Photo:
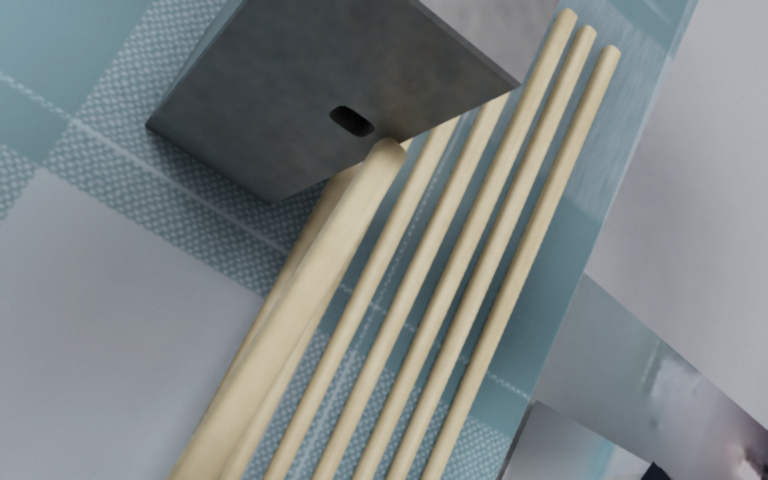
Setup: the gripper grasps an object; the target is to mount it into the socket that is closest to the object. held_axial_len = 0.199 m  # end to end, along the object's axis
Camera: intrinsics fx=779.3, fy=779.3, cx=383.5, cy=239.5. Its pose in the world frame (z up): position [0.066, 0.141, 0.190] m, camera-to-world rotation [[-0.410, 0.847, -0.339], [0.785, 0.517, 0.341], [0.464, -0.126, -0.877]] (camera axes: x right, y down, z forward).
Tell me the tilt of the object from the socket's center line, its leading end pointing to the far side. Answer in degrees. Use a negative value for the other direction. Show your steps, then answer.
If it were straight, the object would be seen about 64° from end-on
It's seen about 49° from end-on
Its back end leans 64 - 49 = 15° to the near side, so its leading end points to the far side
Answer: 15
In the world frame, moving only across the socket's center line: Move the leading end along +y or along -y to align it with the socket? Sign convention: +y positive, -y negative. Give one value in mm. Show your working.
Move right ≈ -8.7 mm, along [0.00, 0.96, 0.29]
Move to the far side ≈ -0.3 mm, along [0.00, 0.29, -0.96]
y: -8.7 × 0.96 + -0.3 × 0.29 = -8.4 mm
Answer: -8.4
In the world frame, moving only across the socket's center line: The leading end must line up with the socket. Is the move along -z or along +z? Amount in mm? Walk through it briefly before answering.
Move right ≈ -8.7 mm, along [0.00, 0.96, 0.29]
Move to the far side ≈ -0.3 mm, along [0.00, 0.29, -0.96]
z: -8.7 × 0.29 + -0.3 × -0.96 = -2.2 mm
Answer: 2.2 mm -z
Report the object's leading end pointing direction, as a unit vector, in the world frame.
[-0.96, 0.14, -0.22]
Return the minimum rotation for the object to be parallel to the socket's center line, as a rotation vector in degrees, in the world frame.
[0, 13, 8]
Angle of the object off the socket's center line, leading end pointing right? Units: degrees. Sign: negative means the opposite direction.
4
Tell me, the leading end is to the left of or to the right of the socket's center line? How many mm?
8.7 mm right
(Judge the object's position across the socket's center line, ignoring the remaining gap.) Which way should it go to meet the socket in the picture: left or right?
Left
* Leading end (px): [391, 149]
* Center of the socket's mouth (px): [351, 121]
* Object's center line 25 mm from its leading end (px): [331, 248]
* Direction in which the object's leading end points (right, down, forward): [0.40, -0.72, 0.57]
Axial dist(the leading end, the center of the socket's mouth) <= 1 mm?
Yes
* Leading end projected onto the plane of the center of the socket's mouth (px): [393, 145]
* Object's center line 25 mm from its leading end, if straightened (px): [332, 267]
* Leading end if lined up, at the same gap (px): [349, 126]
